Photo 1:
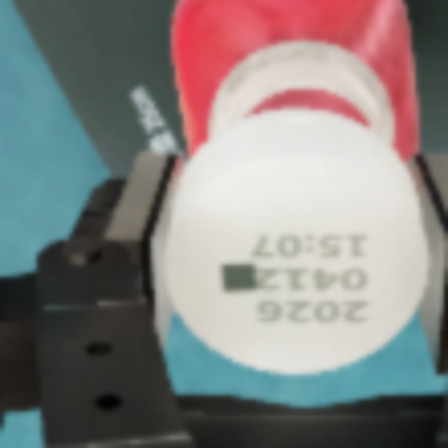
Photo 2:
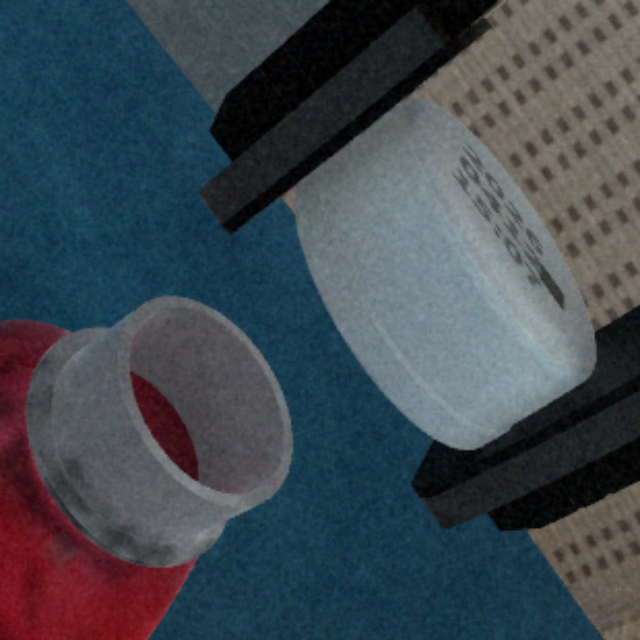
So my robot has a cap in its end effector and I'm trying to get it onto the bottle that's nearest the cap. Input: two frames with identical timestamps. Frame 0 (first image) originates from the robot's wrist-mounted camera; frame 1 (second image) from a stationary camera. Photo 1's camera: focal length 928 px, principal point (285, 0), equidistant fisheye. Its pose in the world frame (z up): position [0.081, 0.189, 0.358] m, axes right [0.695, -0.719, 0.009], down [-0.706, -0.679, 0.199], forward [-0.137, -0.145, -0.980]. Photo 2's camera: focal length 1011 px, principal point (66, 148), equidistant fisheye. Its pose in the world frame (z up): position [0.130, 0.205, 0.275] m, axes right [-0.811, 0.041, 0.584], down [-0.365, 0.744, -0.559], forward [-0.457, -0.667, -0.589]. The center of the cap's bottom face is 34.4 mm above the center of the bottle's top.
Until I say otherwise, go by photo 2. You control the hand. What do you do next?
Tilt the cap's back end 6° to the near side, pivoting on its leading end. Shift the cap 3 mm toward the top of the picture and 2 mm to the far side. Then push it straight on.
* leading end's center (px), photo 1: (295, 219)
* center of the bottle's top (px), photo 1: (304, 159)
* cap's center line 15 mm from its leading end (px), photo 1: (296, 270)
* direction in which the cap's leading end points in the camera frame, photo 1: [0.00, -0.30, 0.95]
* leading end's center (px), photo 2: (400, 305)
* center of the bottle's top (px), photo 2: (212, 397)
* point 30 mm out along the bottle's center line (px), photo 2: (369, 297)
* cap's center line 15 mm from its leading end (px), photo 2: (498, 238)
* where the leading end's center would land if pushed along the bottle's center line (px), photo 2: (213, 420)
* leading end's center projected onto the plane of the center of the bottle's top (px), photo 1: (292, 146)

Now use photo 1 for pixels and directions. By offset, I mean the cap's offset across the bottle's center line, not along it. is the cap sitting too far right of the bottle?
no
